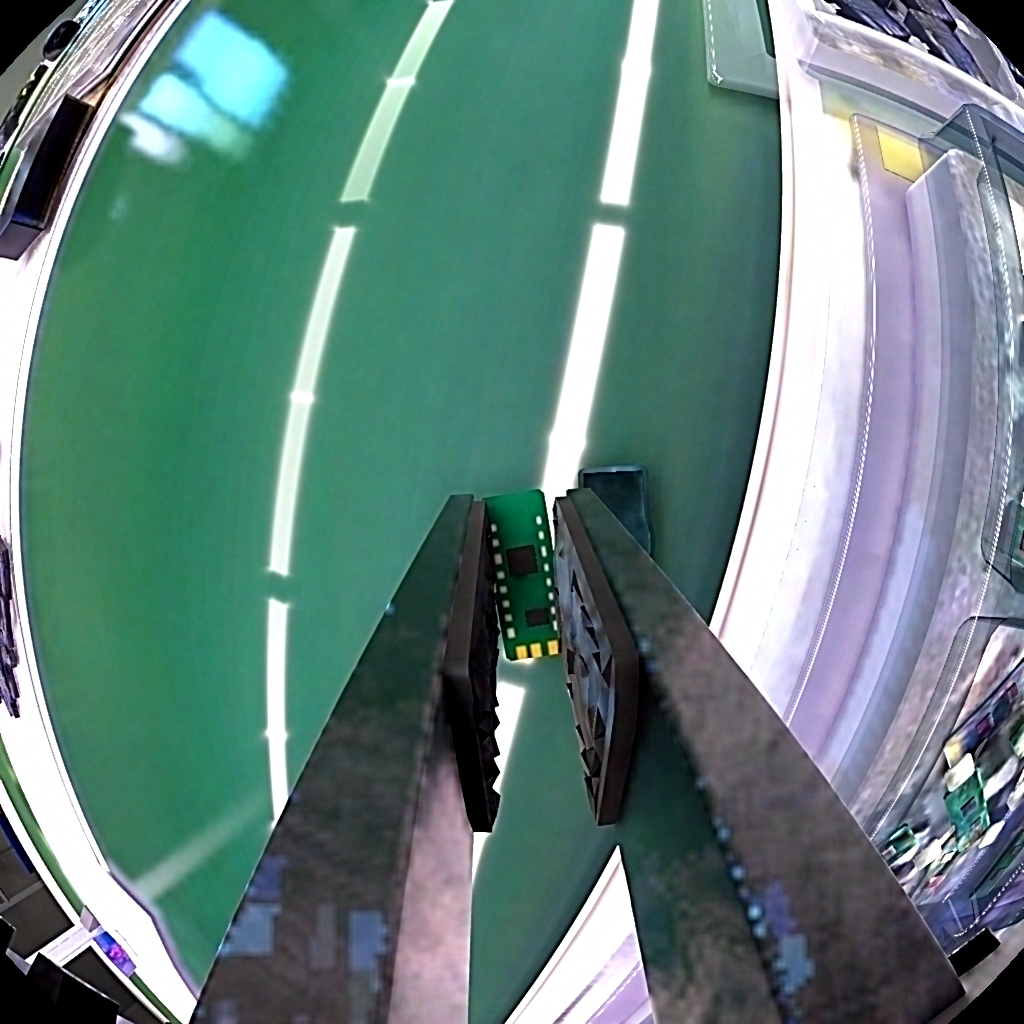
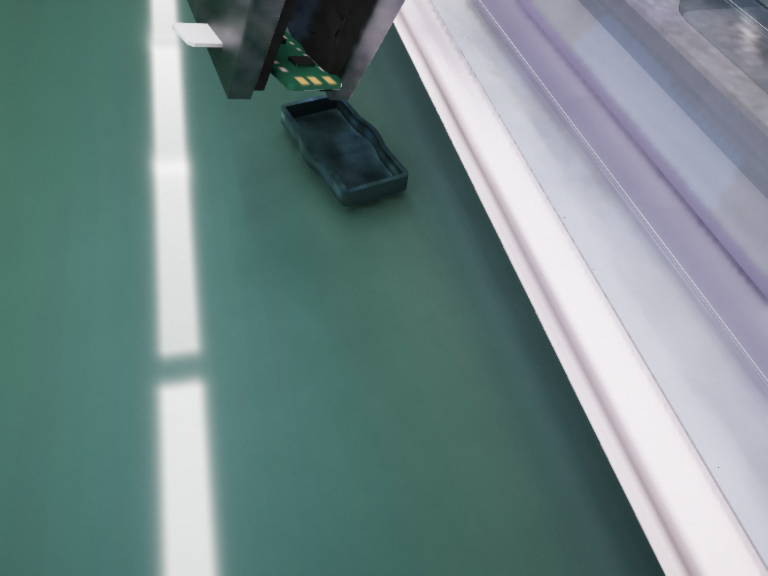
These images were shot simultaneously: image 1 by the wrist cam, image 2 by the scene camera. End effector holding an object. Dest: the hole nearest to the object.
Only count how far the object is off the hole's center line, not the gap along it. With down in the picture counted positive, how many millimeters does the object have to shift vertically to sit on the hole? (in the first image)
-2.4 mm
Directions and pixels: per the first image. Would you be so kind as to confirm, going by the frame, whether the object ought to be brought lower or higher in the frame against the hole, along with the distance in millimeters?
Higher, 2.4 mm
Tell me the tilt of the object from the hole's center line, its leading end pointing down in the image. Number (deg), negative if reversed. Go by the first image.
3
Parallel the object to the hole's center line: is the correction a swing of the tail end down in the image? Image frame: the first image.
yes
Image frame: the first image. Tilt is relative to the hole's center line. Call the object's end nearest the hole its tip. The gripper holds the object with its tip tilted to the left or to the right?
The tip is tilted to the left.
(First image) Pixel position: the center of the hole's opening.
(616, 543)
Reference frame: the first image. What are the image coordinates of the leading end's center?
(524, 576)
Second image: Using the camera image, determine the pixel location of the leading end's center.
(275, 52)
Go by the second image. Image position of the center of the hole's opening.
(342, 138)
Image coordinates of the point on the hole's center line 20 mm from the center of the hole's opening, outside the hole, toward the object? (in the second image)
(345, 52)
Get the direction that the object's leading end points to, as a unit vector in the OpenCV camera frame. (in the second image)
[-0.27, 0.75, 0.60]
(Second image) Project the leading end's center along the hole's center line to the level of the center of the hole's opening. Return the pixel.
(280, 160)
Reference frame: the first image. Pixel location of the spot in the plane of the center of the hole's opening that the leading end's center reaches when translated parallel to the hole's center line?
(548, 552)
